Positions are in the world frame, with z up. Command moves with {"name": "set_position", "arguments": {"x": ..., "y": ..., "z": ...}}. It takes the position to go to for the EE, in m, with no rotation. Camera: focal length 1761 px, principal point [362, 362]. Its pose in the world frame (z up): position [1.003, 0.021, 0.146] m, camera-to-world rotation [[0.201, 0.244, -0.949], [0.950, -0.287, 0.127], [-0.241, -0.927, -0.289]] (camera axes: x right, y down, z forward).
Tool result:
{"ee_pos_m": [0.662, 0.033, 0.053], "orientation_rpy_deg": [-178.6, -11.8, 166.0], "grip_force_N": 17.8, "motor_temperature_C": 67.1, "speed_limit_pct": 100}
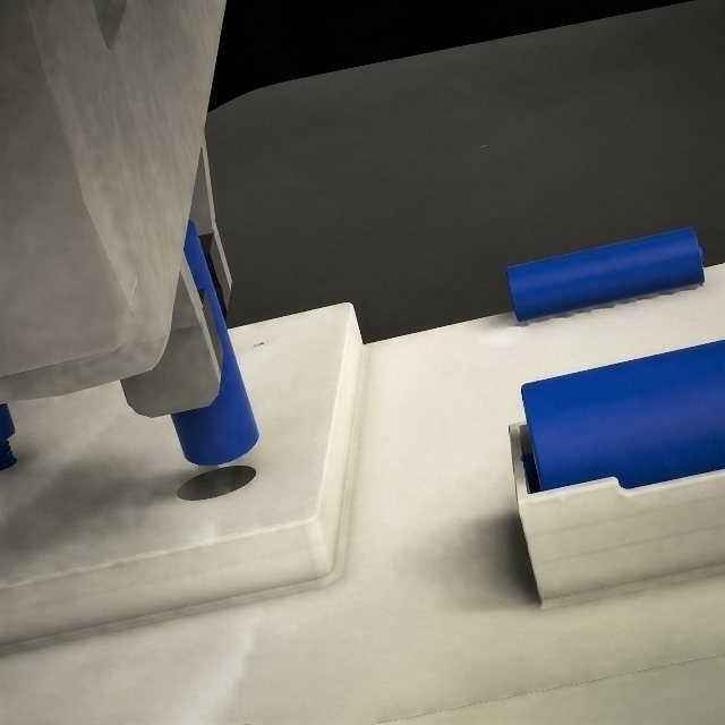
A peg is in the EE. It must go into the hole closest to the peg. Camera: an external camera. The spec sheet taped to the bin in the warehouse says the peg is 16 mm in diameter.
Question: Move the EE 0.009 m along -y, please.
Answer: {"name": "set_position", "arguments": {"x": 0.662, "y": 0.024, "z": 0.053}}

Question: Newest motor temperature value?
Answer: 67.1 C

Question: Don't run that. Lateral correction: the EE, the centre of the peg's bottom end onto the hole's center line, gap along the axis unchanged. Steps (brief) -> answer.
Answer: Now at [0.662, 0.033, 0.053]
Move by [-0.001, -0.003, 0.000]
x: 0.662 - 0.001 = 0.661
y: 0.033 - 0.003 = 0.030
z: 0.053 + 0.000 = 0.053
Answer: {"name": "set_position", "arguments": {"x": 0.661, "y": 0.030, "z": 0.053}}
